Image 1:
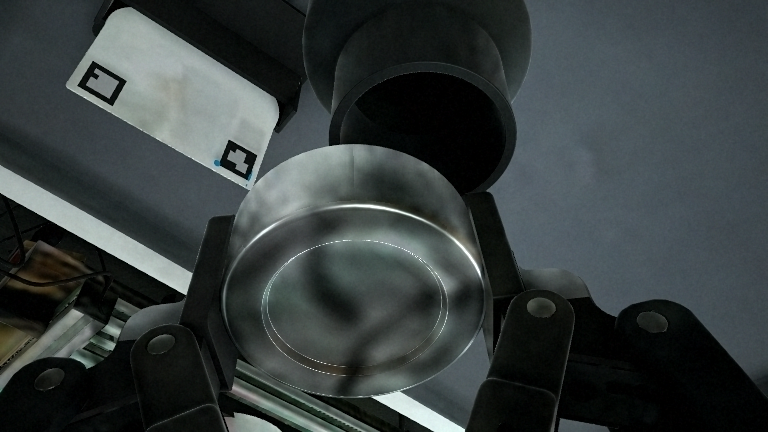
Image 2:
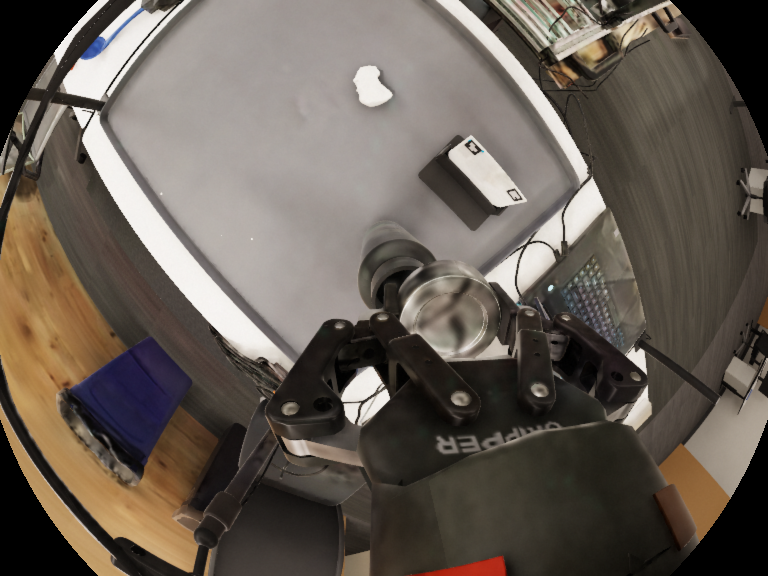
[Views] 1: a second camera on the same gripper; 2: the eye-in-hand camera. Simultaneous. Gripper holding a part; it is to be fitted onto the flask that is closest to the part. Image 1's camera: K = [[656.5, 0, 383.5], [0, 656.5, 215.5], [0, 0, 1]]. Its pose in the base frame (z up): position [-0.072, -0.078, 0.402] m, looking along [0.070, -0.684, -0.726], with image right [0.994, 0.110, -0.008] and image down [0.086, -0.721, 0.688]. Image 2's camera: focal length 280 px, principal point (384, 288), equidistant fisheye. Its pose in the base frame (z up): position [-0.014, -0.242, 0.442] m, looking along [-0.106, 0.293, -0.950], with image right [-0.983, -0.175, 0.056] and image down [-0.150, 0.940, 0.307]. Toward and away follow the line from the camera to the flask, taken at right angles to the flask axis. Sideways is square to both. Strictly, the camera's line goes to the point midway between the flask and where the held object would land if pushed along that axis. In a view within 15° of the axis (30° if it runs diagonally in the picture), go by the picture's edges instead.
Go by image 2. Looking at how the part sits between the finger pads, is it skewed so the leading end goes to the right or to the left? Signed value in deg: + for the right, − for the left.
+1
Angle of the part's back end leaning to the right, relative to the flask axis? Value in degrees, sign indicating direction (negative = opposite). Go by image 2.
-7
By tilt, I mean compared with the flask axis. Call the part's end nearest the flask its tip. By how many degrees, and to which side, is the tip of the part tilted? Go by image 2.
7° to the right
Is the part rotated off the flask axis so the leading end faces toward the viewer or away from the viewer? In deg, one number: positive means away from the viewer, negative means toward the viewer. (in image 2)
-5
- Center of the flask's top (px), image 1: (422, 144)
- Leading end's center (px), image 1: (353, 247)
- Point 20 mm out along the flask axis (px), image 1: (425, 195)
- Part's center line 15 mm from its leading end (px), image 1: (354, 289)
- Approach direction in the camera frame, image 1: [0.01, -0.69, 0.73]
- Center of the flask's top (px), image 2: (407, 300)
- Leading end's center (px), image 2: (443, 305)
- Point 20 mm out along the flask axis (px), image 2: (411, 312)
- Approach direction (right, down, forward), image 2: [-0.06, -0.31, 0.95]
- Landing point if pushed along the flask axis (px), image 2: (433, 289)
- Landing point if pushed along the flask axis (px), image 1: (358, 170)
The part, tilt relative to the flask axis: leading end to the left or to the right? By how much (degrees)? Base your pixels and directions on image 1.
3° left
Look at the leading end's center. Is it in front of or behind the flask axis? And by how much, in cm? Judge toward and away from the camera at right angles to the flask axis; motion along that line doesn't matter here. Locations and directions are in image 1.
0.9 cm behind
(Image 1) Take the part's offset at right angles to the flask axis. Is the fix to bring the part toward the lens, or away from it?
Toward the lens, 9 mm.
